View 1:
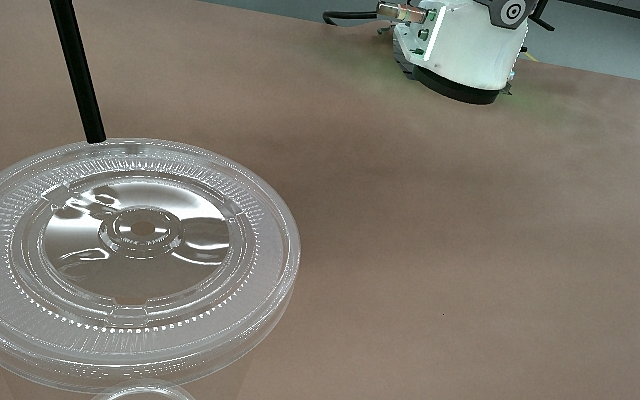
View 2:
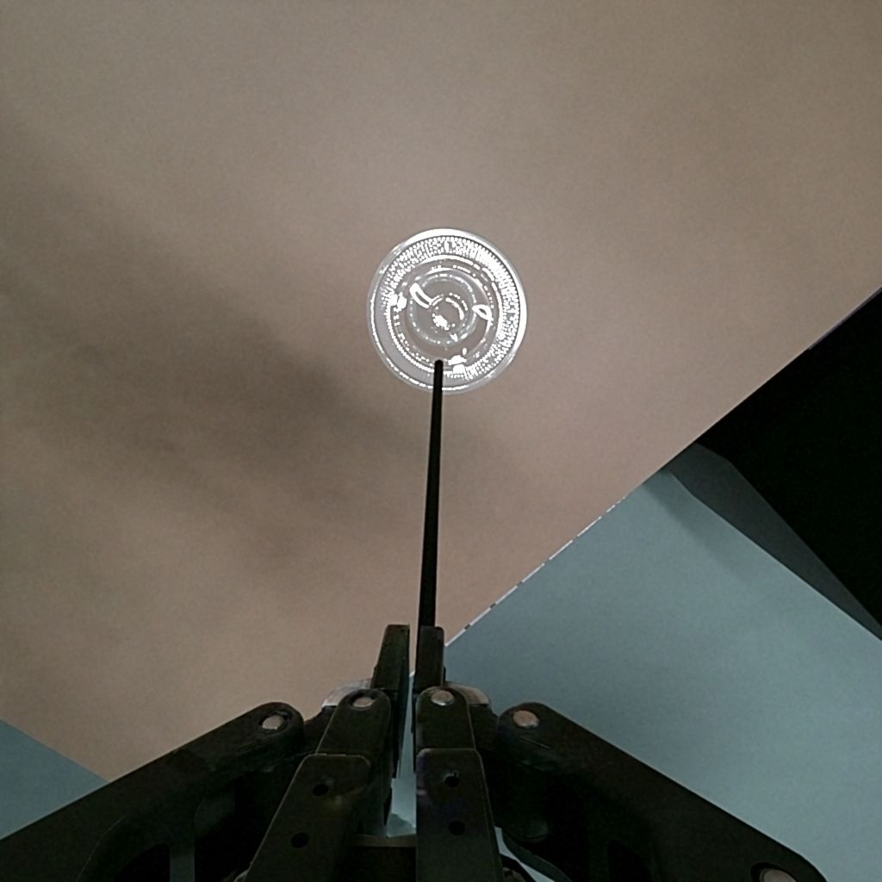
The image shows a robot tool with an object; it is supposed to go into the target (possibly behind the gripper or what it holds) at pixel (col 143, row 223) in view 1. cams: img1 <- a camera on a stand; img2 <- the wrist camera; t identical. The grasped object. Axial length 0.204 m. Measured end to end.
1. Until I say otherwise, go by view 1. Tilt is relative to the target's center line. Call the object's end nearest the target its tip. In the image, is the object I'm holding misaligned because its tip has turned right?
Yes
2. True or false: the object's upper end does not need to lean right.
false
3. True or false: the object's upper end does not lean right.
true
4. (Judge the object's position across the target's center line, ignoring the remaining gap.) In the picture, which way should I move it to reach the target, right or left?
right
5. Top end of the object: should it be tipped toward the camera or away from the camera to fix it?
toward
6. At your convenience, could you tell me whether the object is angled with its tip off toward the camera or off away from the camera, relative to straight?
Toward
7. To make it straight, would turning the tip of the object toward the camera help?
No
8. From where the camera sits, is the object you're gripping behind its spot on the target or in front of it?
Behind
